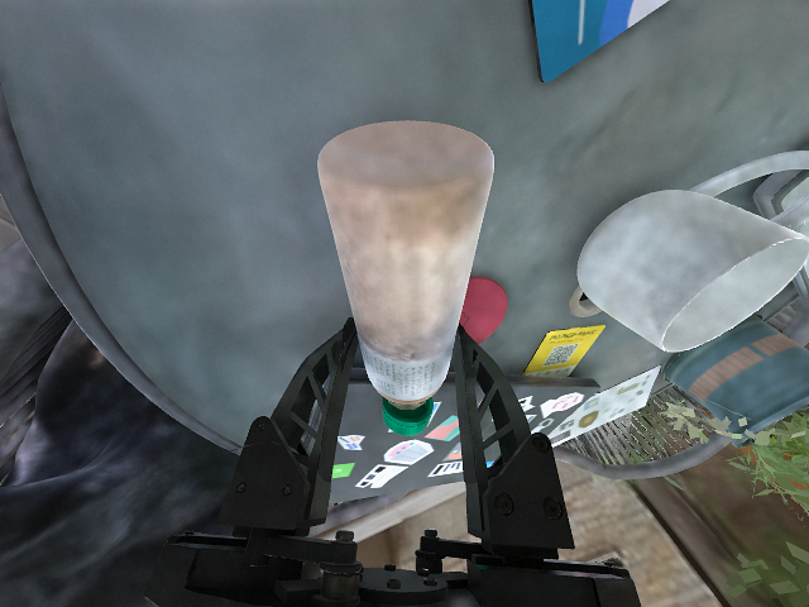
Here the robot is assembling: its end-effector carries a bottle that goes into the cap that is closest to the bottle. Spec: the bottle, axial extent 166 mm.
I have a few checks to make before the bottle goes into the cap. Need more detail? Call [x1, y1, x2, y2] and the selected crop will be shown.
[280, 240, 520, 480]
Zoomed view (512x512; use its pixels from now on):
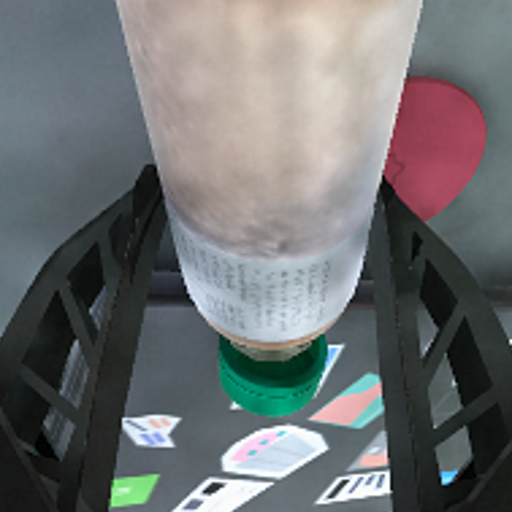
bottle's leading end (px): x=271, y=312
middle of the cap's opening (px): x=273, y=341
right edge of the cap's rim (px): x=319, y=349
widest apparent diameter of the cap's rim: 92 px
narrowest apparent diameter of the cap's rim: 72 px
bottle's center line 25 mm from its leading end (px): x=270, y=278
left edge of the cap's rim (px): x=228, y=333
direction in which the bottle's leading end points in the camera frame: [0.01, 0.65, 0.76]
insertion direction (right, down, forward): [-0.10, 0.86, 0.50]
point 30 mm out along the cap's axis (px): x=283, y=281
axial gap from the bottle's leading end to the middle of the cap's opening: 20 mm
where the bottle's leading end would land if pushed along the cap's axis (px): x=265, y=350
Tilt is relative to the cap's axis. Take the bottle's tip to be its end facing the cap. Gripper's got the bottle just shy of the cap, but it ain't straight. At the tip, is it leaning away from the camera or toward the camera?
Away
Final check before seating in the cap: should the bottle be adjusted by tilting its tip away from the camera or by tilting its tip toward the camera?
It should be adjusted by tilting its tip 20° toward the camera.
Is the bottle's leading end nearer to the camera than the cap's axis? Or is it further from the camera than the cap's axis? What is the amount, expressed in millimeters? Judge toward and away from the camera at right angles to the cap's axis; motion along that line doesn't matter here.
5 mm nearer
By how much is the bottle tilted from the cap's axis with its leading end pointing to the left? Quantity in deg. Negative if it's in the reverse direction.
-4
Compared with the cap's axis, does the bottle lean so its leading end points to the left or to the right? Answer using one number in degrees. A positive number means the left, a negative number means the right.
-4
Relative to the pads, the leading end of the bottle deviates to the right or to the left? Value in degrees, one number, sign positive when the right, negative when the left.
1
